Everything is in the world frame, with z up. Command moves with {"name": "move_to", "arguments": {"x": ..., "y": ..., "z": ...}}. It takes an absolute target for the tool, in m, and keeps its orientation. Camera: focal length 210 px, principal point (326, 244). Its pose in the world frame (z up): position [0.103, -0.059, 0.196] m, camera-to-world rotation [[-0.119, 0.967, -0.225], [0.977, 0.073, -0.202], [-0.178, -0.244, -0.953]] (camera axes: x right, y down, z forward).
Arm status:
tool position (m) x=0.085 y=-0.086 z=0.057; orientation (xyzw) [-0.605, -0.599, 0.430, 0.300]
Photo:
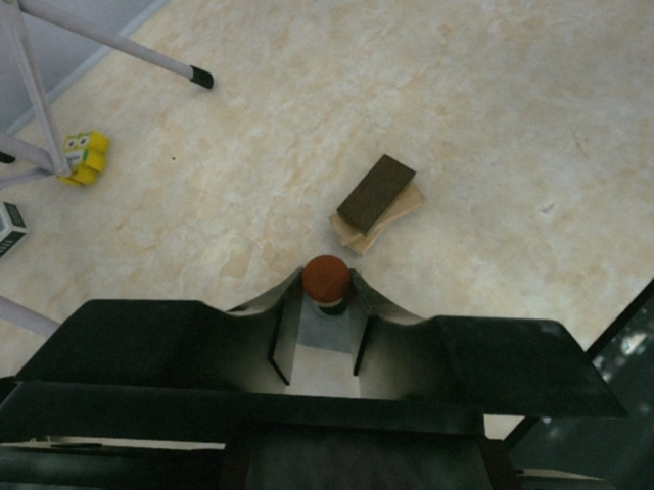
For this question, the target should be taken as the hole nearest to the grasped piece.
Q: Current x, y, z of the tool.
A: x=0.085 y=-0.086 z=0.057

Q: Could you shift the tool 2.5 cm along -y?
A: {"name": "move_to", "arguments": {"x": 0.085, "y": -0.111, "z": 0.057}}

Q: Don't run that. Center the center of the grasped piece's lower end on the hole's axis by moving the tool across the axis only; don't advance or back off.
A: {"name": "move_to", "arguments": {"x": 0.092, "y": -0.084, "z": 0.057}}

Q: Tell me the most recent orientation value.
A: [-0.605, -0.599, 0.430, 0.300]
